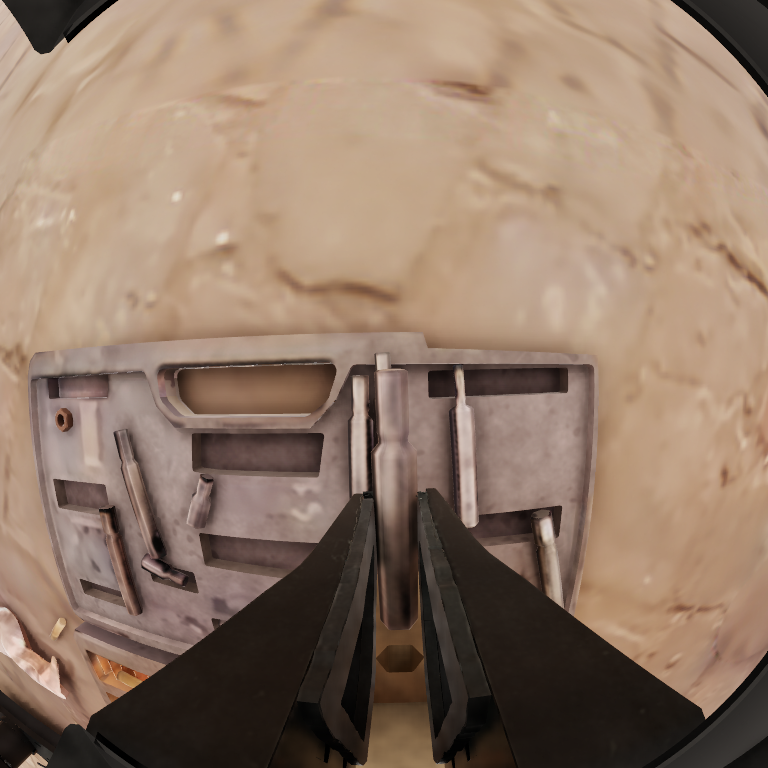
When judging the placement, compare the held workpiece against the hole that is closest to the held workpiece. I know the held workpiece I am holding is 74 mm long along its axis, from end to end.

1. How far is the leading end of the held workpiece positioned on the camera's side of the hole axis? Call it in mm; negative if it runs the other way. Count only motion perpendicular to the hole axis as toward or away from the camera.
0.3
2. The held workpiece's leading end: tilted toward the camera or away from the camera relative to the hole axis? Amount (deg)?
Away, 4.4°
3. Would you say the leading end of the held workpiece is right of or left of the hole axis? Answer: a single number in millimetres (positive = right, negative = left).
0.1
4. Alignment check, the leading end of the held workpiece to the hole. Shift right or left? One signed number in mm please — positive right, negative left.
-0.1
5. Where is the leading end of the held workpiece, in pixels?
(399, 621)
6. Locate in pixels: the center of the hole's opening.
(400, 658)
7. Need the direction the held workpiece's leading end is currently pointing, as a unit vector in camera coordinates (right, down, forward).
[0.04, 0.99, 0.10]
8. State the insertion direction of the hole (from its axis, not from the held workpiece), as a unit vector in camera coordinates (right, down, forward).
[0.04, 1.00, 0.03]
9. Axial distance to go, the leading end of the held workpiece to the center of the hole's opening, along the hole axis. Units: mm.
16.3 mm
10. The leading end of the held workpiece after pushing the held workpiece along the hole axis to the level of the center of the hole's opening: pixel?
(400, 658)
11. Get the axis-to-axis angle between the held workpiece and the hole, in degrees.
4.4°
